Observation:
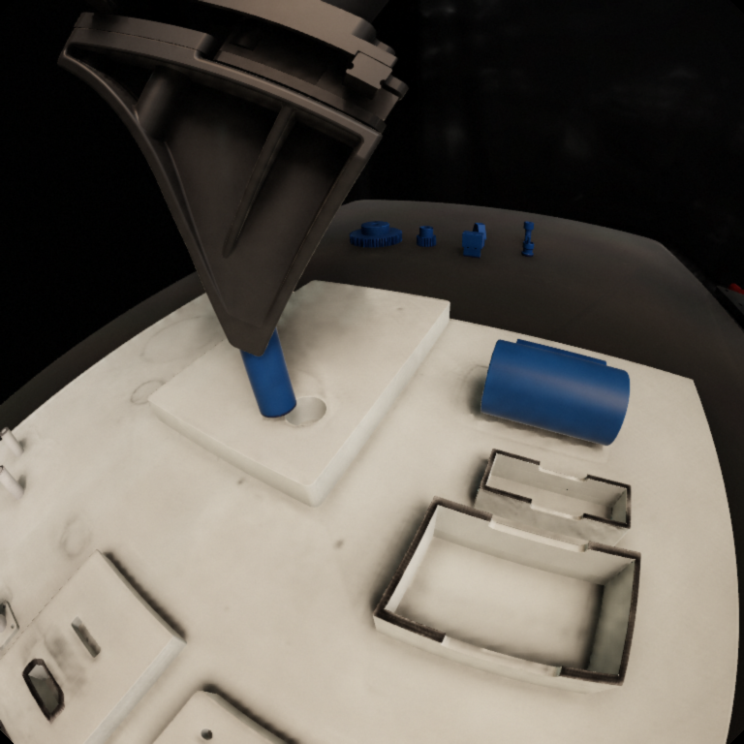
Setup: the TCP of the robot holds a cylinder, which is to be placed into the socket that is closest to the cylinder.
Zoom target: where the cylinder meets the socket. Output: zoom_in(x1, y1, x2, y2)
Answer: zoom_in(210, 320, 340, 450)
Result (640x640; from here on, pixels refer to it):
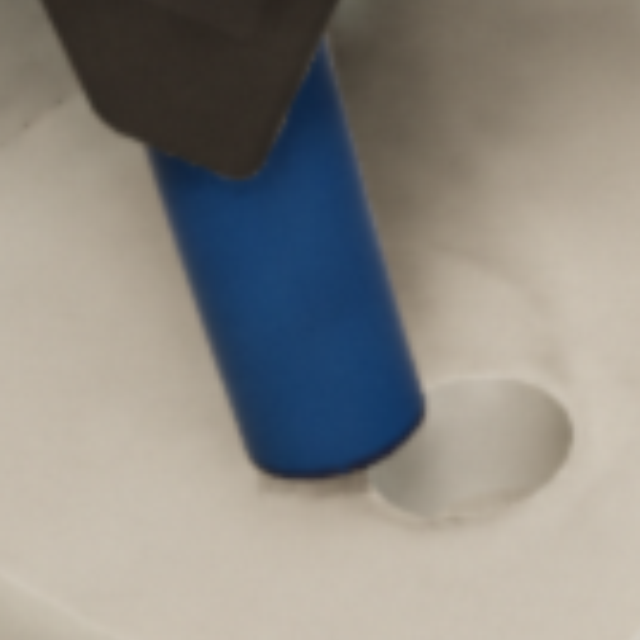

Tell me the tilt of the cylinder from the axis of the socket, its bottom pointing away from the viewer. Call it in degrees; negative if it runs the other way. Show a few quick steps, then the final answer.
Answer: If it were straight, the cylinder would be seen about 51° from end-on
It's seen about 59° from end-on
Its upper end leans 59 - 51 = 8° away from the viewer, so its bottom points toward the viewer
=> -8

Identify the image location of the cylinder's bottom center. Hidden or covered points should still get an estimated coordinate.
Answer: (336, 429)

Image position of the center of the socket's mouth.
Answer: (468, 443)

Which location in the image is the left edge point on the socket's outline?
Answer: (366, 470)

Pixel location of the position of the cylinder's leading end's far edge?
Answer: (327, 383)

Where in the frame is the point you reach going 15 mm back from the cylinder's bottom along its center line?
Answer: (287, 272)

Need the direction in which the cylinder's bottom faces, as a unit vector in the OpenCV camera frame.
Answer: [0.13, 0.87, 0.48]

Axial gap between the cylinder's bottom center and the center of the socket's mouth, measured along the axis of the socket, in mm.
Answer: 2.5 mm

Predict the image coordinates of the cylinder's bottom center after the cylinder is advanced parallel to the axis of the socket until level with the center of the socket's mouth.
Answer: (343, 451)

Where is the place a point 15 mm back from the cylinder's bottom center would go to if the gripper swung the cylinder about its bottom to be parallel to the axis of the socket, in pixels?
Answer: (294, 285)
